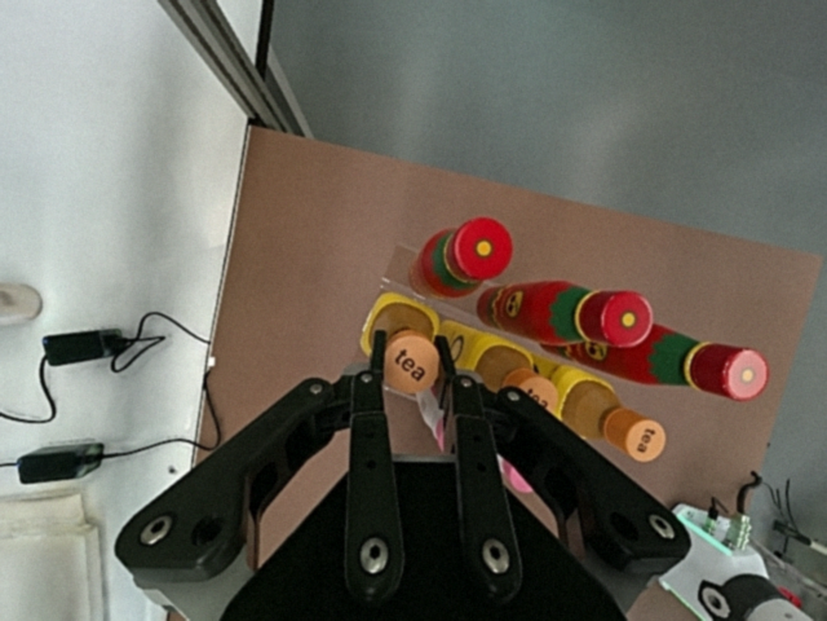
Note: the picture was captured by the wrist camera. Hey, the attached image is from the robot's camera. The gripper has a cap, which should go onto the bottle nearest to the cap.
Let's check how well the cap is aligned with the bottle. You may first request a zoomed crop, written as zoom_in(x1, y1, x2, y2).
zoom_in(350, 280, 480, 410)
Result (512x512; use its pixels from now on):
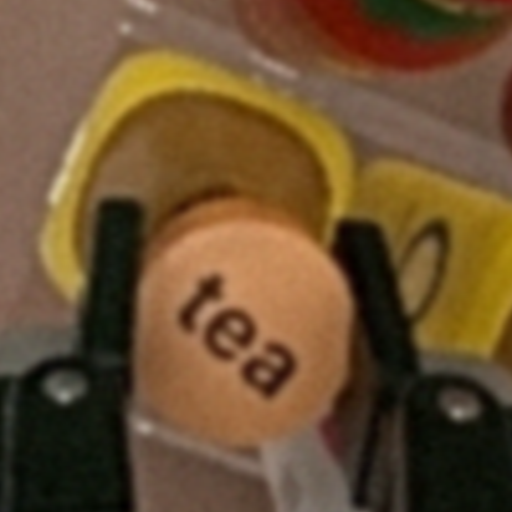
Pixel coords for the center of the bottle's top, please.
x=218, y=260
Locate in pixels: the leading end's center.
x=232, y=299
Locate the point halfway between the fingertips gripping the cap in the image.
x=234, y=268
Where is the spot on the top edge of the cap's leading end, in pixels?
x=232, y=198
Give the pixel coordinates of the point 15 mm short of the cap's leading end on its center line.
x=240, y=323
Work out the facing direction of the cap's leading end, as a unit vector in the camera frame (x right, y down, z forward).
[-0.09, -0.04, 1.00]
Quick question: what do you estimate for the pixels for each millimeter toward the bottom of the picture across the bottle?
6.0
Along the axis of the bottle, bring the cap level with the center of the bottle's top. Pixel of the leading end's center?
x=227, y=284
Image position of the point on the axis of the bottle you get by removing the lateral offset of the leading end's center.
x=222, y=273
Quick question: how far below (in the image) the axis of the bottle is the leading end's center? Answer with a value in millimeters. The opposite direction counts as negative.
+4
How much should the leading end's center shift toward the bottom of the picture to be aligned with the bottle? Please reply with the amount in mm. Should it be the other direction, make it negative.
-4
